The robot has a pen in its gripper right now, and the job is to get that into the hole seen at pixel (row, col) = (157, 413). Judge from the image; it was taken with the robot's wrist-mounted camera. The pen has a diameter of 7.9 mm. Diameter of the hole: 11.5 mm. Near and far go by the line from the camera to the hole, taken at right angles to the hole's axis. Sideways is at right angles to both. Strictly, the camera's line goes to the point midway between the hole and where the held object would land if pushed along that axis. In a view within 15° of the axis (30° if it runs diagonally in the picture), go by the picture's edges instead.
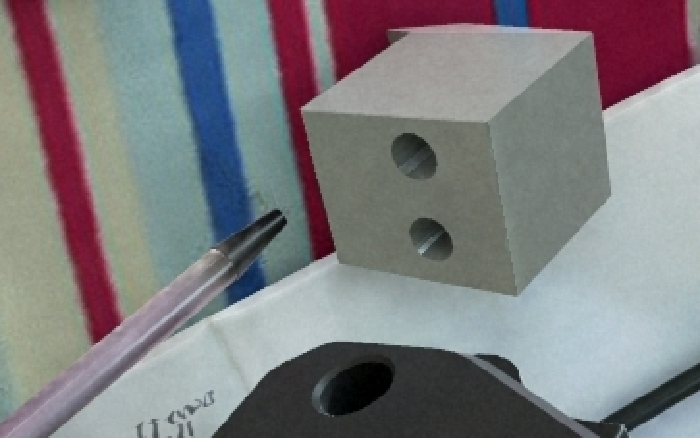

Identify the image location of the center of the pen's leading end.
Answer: (283, 214)

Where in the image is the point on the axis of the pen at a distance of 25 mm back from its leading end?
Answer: (193, 289)

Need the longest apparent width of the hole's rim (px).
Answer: 53

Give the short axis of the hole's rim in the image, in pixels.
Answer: 38

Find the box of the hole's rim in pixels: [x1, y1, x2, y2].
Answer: [391, 132, 436, 180]

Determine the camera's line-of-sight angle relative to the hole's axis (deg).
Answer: 43.9

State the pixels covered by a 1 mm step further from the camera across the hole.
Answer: 3.4

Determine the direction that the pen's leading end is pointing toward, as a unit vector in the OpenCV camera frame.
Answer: [0.70, -0.57, 0.42]

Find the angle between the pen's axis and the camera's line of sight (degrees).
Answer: 62.5

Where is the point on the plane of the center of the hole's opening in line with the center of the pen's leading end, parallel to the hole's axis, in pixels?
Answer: (385, 134)

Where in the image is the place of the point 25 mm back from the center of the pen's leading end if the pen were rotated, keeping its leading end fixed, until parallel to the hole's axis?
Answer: (200, 278)

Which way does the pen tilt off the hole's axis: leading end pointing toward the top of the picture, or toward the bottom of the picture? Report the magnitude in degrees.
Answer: 1.6° up

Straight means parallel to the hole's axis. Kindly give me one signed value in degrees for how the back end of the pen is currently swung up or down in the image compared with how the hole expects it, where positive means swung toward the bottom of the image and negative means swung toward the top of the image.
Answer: +1.6°

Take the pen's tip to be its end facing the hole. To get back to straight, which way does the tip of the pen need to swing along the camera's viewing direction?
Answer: Away from the camera

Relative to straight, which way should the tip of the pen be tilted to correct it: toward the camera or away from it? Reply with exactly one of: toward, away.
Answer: away

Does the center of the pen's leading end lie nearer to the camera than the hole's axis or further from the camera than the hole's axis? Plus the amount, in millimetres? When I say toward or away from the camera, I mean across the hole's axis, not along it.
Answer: 2.3 mm further

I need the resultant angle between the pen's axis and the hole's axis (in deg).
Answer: 11.4
